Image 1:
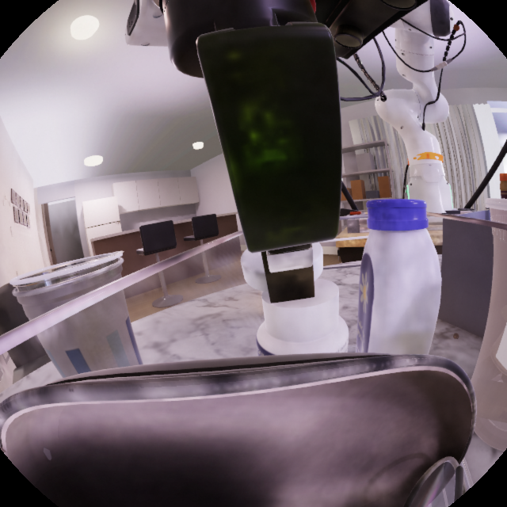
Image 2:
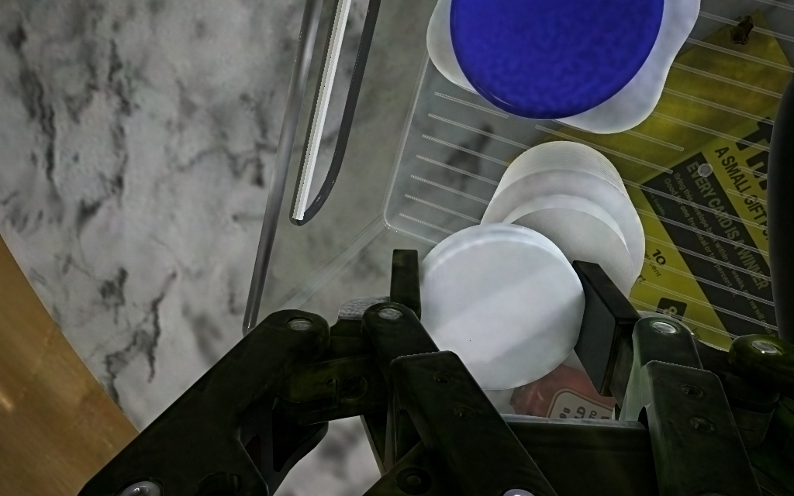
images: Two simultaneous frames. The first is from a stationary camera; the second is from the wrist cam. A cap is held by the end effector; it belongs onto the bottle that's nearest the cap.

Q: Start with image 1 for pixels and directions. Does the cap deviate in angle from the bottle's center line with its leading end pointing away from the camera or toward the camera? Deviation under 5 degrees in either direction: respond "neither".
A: Away
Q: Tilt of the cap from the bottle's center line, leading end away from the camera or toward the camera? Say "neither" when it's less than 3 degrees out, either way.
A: Away
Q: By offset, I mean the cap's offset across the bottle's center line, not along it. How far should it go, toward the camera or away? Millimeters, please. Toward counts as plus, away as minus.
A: +16 mm
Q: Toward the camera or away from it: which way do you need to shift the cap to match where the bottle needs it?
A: Toward
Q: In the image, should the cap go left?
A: No
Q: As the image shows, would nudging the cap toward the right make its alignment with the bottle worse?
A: No
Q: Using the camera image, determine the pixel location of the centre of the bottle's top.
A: (300, 290)
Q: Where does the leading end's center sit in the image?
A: (283, 268)
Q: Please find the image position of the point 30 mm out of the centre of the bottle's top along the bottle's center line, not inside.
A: (294, 233)
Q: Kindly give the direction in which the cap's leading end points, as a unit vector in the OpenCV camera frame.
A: [0.19, 0.88, 0.43]
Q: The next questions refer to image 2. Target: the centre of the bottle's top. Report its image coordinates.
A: (556, 276)
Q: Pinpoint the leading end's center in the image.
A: (492, 299)
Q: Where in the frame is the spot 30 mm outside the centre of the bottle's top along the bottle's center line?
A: (555, 321)
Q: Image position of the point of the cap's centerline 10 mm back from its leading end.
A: (497, 316)
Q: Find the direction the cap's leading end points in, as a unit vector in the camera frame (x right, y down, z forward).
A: [0.00, -0.39, 0.92]
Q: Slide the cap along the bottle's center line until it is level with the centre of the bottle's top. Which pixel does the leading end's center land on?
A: (495, 288)
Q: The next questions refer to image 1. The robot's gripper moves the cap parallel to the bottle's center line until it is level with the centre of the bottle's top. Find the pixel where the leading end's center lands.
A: (284, 282)
